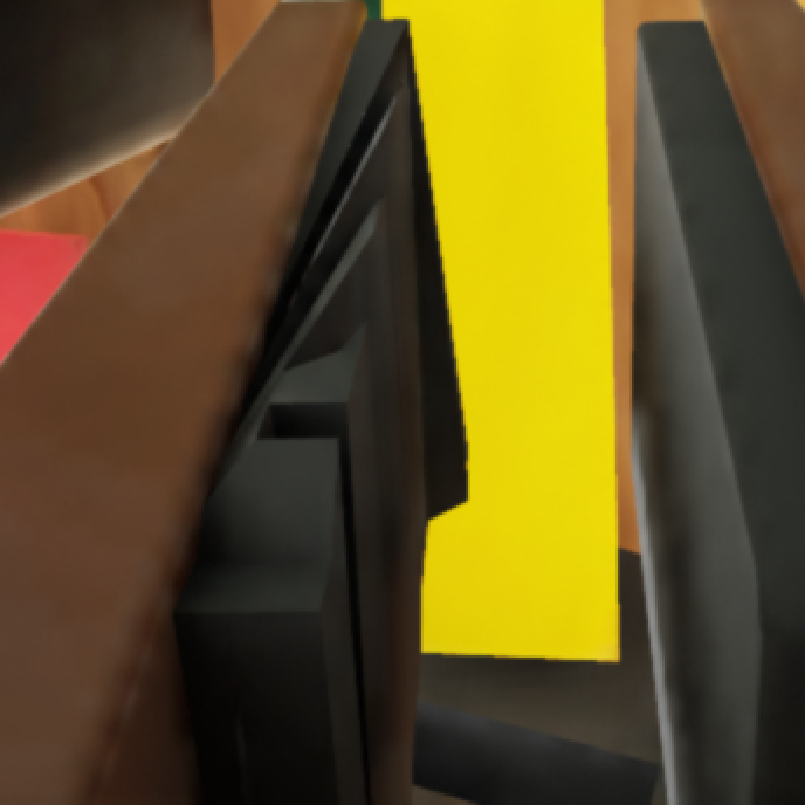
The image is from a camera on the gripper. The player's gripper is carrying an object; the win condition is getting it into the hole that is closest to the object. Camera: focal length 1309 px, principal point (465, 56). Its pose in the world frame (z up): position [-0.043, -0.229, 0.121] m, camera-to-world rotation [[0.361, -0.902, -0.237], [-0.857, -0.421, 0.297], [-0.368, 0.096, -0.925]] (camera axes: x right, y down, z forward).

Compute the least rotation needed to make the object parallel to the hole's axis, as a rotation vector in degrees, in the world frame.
[-1, -2, 5]
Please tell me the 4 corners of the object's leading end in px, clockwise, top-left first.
(381, 618), (616, 627), (618, 661), (376, 651)
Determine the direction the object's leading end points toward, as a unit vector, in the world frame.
[-0.91, -0.26, -0.32]
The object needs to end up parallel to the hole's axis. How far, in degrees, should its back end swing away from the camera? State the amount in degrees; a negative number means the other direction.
1
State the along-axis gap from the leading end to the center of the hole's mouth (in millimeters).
7.3 mm
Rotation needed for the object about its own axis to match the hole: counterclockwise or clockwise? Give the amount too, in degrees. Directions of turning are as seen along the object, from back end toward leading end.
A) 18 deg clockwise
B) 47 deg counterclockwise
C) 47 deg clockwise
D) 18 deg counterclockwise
A
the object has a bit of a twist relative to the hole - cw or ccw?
ccw
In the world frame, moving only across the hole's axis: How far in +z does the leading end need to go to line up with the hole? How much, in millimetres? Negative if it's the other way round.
3.0
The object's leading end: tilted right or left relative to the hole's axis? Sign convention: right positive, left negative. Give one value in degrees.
-5
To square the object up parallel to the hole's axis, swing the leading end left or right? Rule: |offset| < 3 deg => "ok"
Right
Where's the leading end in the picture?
(497, 639)
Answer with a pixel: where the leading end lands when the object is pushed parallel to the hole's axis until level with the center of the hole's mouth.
(507, 719)
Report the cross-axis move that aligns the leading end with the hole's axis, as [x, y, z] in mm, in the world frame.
[-0.6, -1.4, 3.0]
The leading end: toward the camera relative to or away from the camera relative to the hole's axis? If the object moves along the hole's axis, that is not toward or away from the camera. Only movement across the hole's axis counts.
Away
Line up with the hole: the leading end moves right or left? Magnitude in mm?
Left, 0.4 mm
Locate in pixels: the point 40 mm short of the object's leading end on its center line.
(496, 72)
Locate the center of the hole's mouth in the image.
(507, 766)
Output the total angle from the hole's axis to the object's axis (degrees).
5 deg
